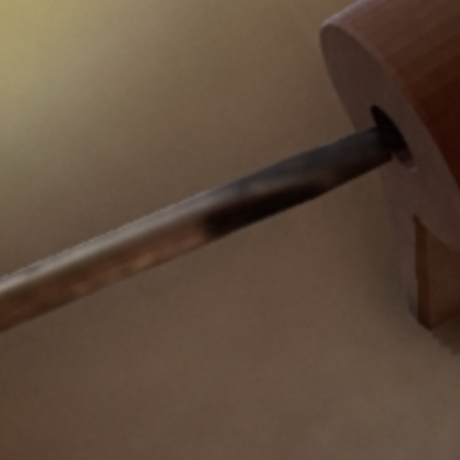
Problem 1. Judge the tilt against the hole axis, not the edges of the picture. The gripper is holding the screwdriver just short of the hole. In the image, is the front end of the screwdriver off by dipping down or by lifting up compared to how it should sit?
down
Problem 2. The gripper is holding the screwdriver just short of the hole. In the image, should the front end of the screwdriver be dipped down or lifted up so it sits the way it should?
up
